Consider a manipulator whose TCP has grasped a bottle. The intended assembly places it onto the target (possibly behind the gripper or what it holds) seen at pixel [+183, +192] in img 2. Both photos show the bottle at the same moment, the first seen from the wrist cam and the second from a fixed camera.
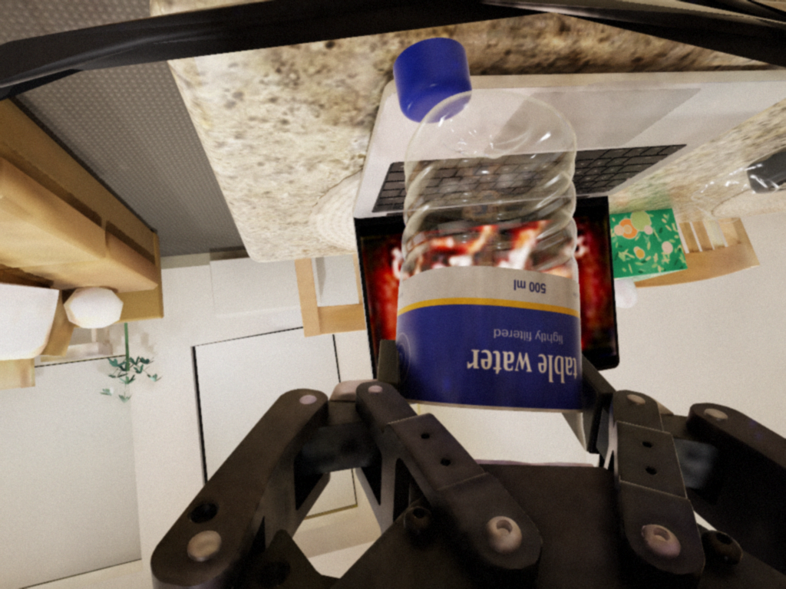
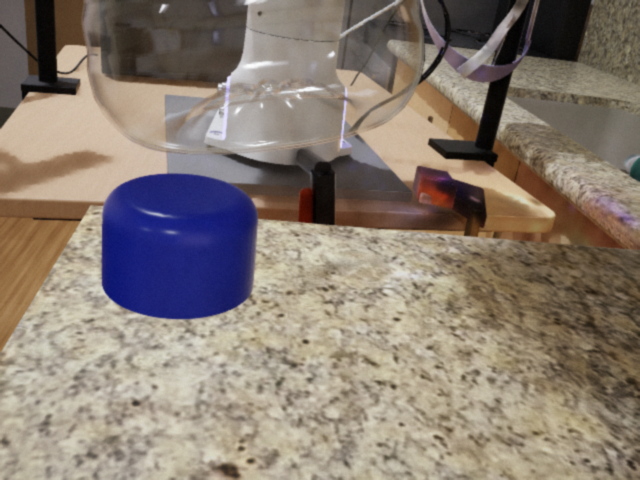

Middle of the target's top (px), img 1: (437, 108)
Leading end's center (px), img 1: (485, 130)
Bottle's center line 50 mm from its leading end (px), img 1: (483, 248)
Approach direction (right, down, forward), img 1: [-0.15, -0.98, 0.13]
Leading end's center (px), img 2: (269, 121)
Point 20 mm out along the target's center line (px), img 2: (187, 92)
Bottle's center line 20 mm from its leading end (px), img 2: (256, 17)
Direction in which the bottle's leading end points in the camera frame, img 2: [0.09, 0.91, 0.41]
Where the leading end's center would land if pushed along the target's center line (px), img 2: (262, 186)
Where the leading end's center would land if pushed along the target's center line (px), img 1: (479, 97)
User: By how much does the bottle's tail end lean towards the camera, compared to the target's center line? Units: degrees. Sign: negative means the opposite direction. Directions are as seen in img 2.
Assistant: -1
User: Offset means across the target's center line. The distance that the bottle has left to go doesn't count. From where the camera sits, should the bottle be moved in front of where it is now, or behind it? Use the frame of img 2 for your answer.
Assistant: in front
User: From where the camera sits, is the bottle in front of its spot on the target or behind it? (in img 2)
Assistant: behind
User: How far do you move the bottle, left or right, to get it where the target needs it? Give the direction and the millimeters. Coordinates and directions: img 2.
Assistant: 16 mm left
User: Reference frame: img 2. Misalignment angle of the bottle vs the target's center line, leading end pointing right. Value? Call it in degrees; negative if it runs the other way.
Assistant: 12
